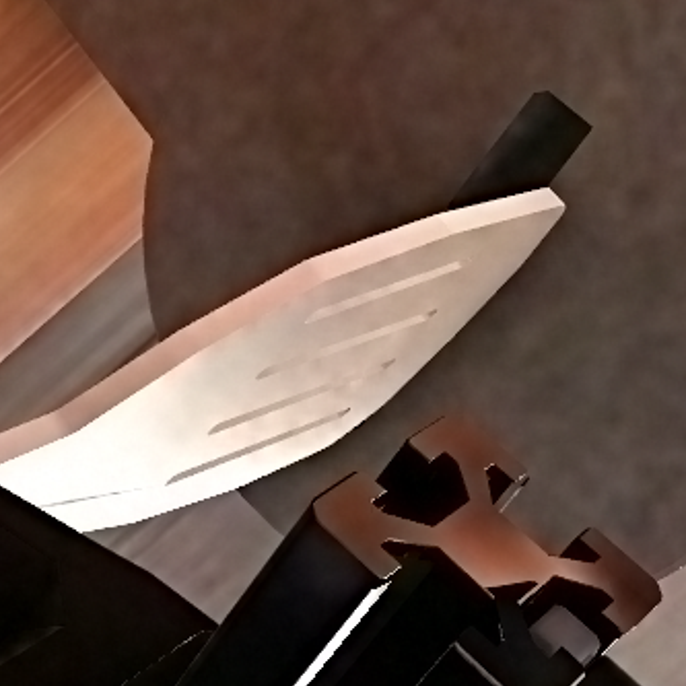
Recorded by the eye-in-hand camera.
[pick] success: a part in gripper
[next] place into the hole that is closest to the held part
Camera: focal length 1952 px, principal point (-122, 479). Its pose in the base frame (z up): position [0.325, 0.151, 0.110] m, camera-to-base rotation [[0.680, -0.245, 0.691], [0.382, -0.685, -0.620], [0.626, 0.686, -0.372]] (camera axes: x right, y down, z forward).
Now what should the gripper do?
Turn the part 5° counterclockwise, as seen from its tail end. Shift the part 5 mm toward the top of the picture. Then guide it straight in.
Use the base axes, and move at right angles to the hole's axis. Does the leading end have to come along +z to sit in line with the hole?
no
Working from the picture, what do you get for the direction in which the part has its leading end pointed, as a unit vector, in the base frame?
[1.00, 0.00, 0.03]
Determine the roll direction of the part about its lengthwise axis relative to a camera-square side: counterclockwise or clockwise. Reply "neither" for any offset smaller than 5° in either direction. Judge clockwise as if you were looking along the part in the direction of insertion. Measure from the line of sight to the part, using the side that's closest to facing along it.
counterclockwise
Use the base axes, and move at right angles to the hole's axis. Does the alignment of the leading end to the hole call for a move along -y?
no
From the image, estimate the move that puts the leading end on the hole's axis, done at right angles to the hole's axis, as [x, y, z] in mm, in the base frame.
[0.0, 2.2, -4.3]
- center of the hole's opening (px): (442, 267)
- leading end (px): (460, 314)
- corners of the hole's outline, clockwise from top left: (538, 82), (593, 127), (356, 432), (311, 388)
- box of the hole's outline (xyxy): [311, 82, 593, 432]
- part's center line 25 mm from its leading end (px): (317, 361)
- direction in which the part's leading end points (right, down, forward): [0.70, -0.22, 0.68]
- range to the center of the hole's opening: 19.7 cm
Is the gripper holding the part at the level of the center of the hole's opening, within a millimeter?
yes
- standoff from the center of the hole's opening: 0 mm
